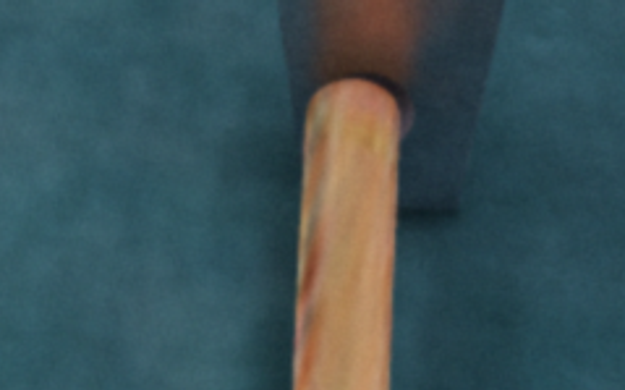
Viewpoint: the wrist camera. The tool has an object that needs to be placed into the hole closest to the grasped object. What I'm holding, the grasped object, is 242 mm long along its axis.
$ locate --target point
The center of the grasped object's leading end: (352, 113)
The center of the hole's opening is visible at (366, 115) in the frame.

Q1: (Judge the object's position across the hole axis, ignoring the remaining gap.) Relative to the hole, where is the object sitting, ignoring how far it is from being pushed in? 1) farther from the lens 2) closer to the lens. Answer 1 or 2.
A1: 2
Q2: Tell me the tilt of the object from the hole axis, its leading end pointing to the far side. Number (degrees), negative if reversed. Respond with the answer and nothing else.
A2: -4
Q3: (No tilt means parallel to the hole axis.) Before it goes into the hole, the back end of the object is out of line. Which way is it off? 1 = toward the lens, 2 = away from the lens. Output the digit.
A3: 2
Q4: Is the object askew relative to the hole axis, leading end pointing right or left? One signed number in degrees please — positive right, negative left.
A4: -4
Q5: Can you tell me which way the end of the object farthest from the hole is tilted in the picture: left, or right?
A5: Right
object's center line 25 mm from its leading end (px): (349, 198)
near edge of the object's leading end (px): (356, 75)
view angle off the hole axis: 47°
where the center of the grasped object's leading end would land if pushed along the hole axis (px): (354, 94)
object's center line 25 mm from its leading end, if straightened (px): (343, 193)
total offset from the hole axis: 7.7 mm
